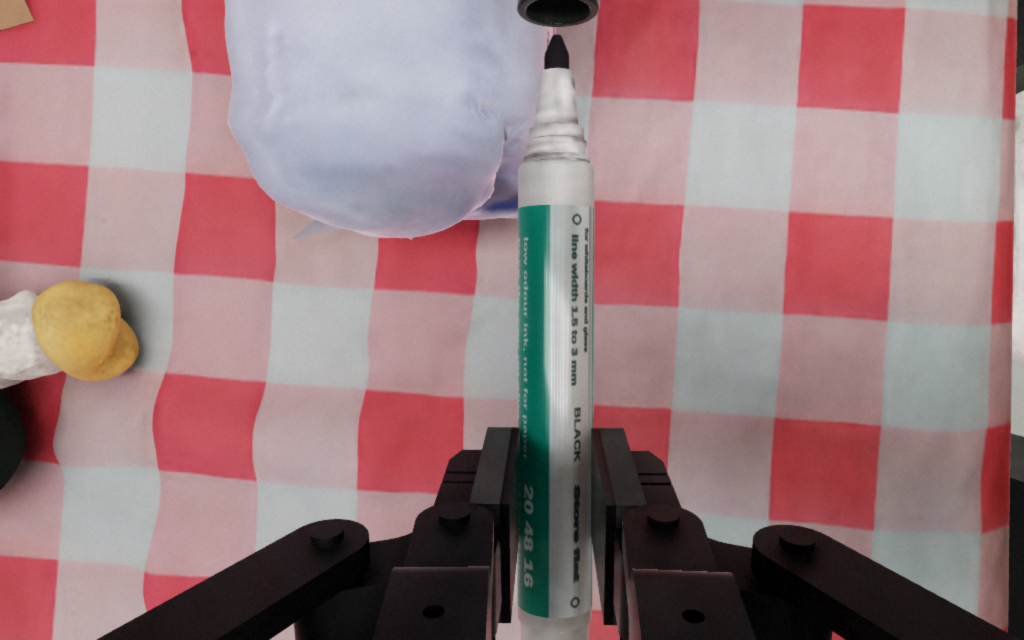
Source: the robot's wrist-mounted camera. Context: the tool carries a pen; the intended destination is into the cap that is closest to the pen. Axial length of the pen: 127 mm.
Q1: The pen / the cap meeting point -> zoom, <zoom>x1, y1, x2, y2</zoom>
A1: <zoom>460, 0, 660, 200</zoom>
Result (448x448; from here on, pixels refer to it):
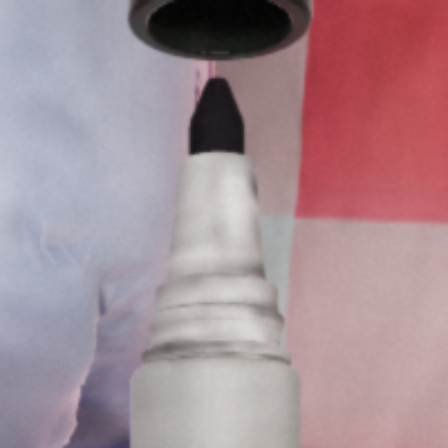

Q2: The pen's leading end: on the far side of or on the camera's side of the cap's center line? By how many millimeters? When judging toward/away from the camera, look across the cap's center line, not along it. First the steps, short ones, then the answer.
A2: Leading end at (216, 79), cap at (219, 25)
Gap along the axis ≈ 3.0 mm
Pushed straight in, it lands at (217, 46)
Its miss has a component of 20.9 px away from the camera
Scale that way ≈ 4.52 px/mm
Offset = 20.9 / 4.52 = 4.6 mm
So: far side, 4.6 mm

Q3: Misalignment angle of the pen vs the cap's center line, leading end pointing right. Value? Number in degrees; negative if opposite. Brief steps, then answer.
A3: Leading end at (216, 79)
30 mm back along its center line: (215, 408)
If it were straight, that would be at (211, 406)
The difference has a component of 4.9 px right
At about 10.88 px/mm, that's 4.9 / 10.88 = 0.5 mm
Its back end leans asin(0.5 / 30) = 1° that way, so its leading end points left
So: -1
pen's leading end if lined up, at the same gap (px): (219, 59)
